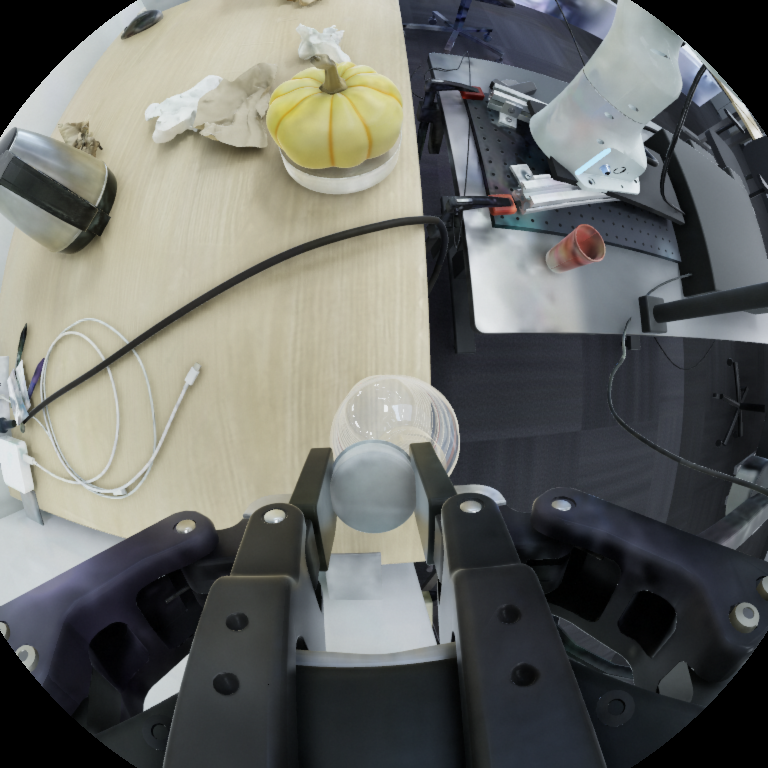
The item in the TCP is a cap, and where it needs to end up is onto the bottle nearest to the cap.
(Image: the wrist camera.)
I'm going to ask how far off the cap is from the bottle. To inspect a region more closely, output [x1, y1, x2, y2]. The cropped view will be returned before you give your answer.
[270, 330, 520, 580]
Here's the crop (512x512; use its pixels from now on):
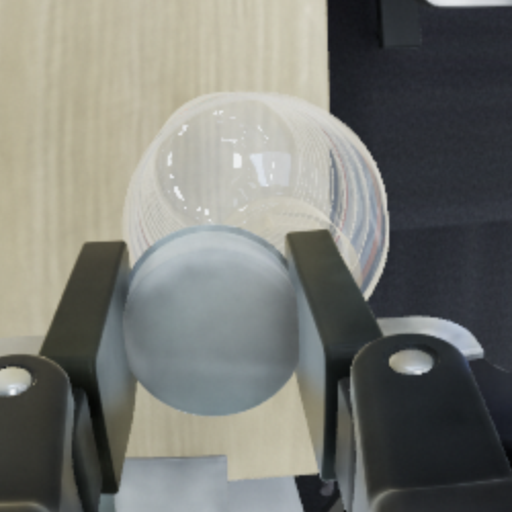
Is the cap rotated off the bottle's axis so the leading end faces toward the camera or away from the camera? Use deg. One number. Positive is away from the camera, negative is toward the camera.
-1
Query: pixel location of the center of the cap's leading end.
[212, 310]
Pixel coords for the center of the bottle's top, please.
[288, 286]
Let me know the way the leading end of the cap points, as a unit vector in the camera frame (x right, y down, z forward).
[-0.05, -0.05, 1.00]
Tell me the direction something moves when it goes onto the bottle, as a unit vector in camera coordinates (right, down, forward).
[-0.07, -0.03, 1.00]
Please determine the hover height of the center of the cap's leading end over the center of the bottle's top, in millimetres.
2.5
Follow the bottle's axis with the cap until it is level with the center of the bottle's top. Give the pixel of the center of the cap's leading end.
[211, 305]
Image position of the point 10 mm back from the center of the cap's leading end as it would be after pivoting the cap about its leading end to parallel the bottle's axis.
[214, 333]
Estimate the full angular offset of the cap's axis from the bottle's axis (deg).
1
